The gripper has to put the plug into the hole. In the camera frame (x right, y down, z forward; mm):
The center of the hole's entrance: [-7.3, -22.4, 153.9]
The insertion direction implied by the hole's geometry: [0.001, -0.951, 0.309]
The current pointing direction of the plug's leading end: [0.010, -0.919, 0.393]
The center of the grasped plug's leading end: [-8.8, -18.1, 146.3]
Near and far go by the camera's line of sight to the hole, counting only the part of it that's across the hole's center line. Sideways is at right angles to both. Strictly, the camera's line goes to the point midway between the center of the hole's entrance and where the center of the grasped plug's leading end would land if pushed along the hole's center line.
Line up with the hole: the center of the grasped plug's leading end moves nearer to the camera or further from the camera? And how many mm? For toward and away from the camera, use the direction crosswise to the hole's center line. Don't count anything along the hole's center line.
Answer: further, 5.8 mm
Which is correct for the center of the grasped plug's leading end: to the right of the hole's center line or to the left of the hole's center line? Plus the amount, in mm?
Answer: left, 1.8 mm
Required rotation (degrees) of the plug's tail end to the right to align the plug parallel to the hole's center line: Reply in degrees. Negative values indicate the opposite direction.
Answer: 1
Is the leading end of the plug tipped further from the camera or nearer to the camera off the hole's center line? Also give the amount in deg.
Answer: further, 5 deg
